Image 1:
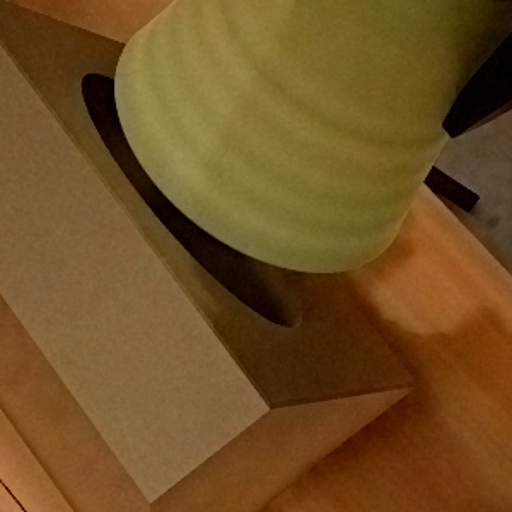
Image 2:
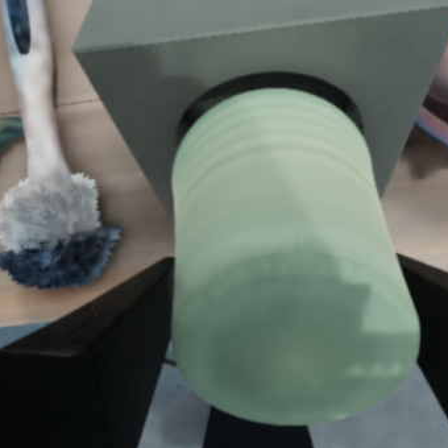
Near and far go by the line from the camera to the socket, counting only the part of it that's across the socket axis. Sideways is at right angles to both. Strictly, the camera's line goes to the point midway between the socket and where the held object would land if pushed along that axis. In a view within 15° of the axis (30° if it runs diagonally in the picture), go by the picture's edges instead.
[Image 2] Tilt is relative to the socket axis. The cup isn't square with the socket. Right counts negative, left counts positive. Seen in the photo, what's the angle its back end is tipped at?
-1.8°

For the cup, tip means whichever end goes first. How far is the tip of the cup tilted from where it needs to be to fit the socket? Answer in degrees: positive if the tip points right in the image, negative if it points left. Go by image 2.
-1.8°

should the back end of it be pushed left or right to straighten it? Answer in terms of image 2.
left

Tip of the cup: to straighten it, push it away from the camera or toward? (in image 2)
Toward
